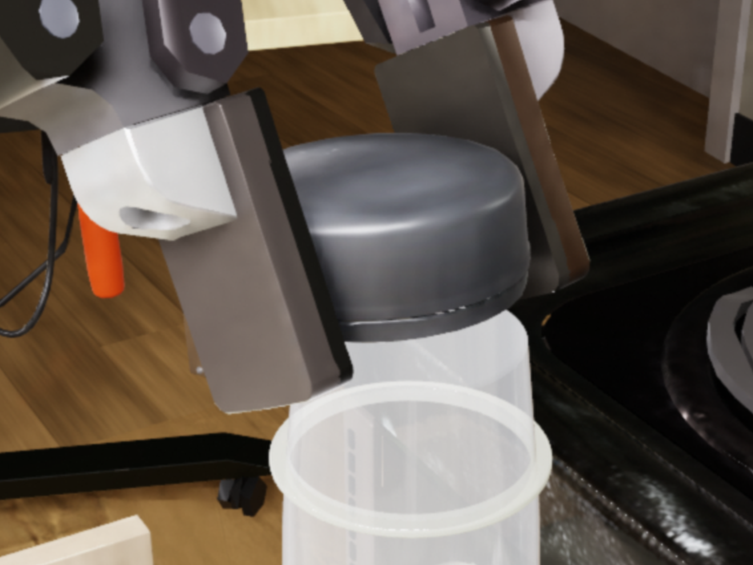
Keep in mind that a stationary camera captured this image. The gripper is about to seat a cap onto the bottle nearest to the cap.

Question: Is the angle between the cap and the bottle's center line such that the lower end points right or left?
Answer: Right

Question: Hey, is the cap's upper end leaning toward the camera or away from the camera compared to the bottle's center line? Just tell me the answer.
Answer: Away

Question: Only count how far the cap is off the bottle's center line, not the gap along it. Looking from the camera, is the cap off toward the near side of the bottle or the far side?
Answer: Far side

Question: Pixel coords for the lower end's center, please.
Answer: [378, 285]

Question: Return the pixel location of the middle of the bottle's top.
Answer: [410, 335]

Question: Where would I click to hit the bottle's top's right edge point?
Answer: [529, 334]

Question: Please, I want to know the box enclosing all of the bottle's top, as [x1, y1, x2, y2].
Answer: [295, 282, 528, 394]

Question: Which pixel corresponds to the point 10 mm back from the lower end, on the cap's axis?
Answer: [375, 215]

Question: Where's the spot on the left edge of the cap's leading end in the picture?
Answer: [232, 291]

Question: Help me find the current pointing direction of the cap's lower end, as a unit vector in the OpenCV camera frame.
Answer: [0.08, 0.90, 0.44]

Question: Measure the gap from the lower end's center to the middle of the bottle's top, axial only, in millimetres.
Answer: 3.9

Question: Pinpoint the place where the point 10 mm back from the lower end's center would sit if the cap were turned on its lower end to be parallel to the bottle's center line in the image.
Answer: [377, 218]

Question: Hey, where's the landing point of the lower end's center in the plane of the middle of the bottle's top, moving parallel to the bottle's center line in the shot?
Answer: [378, 311]

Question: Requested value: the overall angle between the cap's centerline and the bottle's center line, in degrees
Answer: 6
